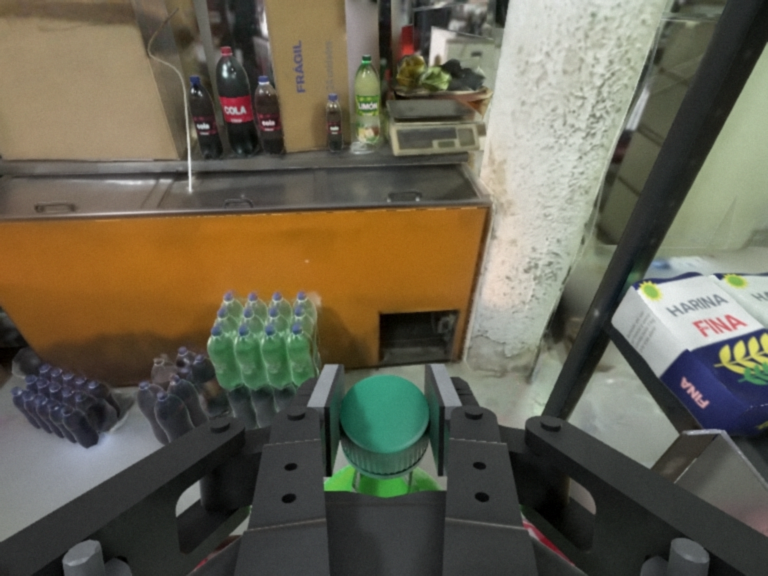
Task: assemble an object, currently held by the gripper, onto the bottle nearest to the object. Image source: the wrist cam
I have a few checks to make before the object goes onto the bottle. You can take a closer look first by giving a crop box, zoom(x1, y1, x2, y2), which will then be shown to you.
zoom(300, 360, 490, 550)
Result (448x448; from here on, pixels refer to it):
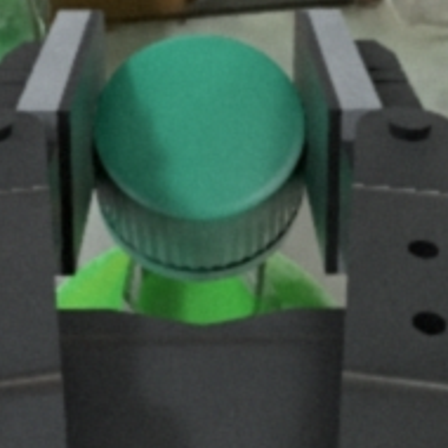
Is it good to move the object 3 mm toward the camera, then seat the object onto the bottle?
No. That move goes the wrong way. Swing the object's top 2 degrees away from the camera, pivoting on its lower end. Move the object 3 mm away from the camera. Then slide it straight on.
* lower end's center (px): (199, 178)
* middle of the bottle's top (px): (195, 277)
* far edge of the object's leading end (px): (201, 90)
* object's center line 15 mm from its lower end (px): (199, 121)
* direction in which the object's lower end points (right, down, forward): [0.00, 0.77, 0.64]
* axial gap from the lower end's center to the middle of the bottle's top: 35 mm
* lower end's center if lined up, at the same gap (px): (197, 161)
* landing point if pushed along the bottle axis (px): (196, 294)
